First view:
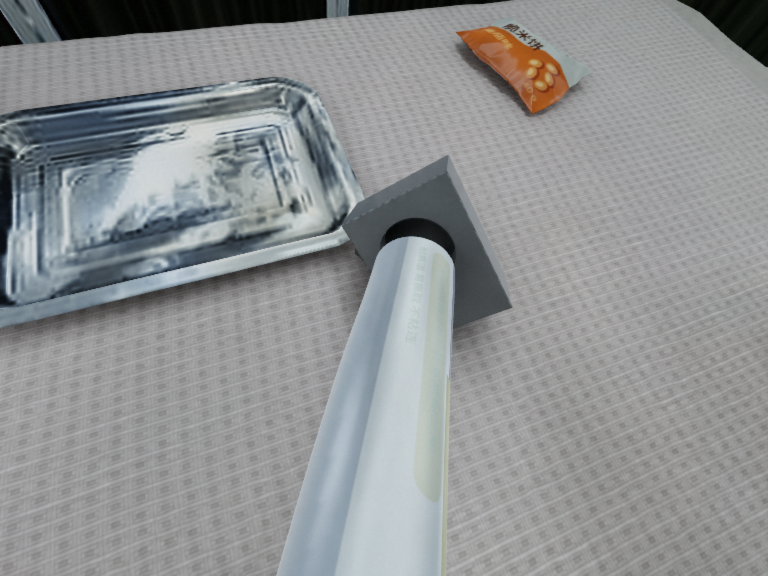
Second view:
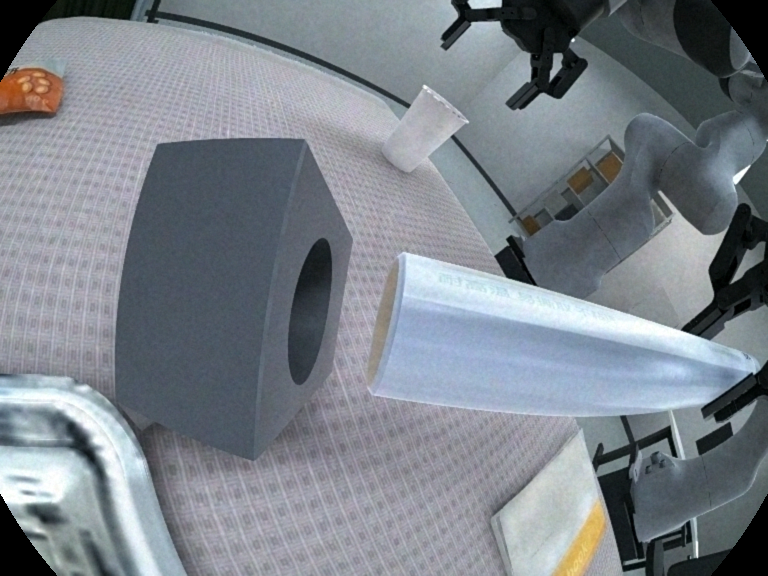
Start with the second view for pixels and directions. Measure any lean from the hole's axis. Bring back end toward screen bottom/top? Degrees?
Toward screen top, 2°
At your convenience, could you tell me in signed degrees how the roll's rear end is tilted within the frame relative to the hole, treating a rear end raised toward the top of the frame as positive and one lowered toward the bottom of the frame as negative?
-2°
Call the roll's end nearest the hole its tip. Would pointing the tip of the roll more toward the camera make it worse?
Yes
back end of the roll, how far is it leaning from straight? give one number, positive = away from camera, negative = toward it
+7°
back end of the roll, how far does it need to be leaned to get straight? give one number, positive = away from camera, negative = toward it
-7°
